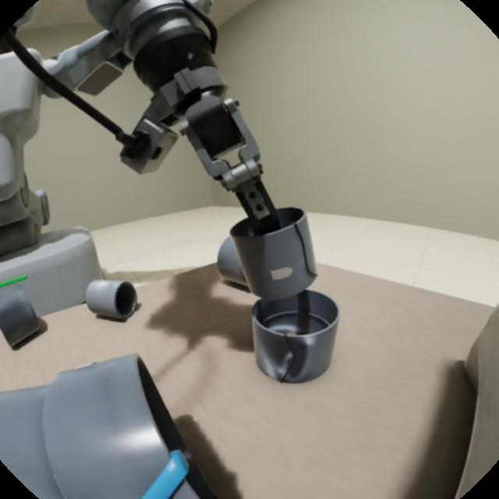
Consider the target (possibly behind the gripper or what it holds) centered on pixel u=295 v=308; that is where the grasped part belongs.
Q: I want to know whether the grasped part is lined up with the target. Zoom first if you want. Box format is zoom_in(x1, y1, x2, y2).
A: zoom_in(200, 210, 390, 400)
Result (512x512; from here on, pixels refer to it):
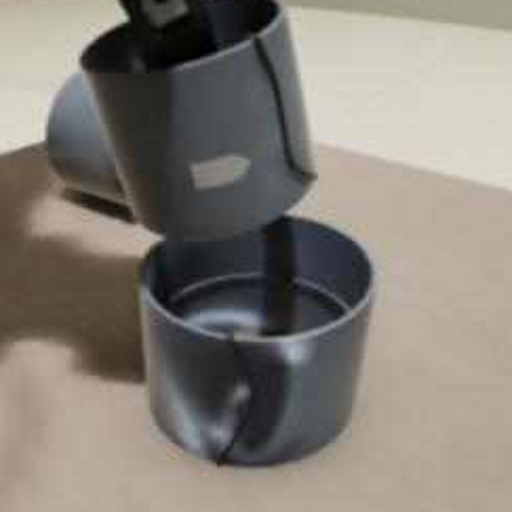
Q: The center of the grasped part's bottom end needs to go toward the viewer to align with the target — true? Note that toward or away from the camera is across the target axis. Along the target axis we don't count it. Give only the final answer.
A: yes
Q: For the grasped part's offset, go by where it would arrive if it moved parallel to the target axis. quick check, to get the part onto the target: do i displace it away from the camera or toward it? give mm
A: toward the camera, 8.9 mm
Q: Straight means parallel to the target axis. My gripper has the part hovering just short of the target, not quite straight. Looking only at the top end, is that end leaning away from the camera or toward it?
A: Toward the camera.
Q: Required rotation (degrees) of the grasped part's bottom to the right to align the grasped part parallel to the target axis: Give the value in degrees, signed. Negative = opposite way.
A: -12
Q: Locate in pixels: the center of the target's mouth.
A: (258,266)
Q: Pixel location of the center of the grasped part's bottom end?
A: (224,183)
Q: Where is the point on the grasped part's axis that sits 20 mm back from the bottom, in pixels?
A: (212,136)
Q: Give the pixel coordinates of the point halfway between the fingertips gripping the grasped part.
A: (206,84)
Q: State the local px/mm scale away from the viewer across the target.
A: 1.4
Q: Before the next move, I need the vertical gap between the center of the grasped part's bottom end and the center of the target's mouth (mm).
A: 30.4
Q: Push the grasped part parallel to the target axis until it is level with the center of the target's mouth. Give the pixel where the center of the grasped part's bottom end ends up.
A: (224,253)
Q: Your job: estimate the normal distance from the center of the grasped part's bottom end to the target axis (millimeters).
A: 15.6
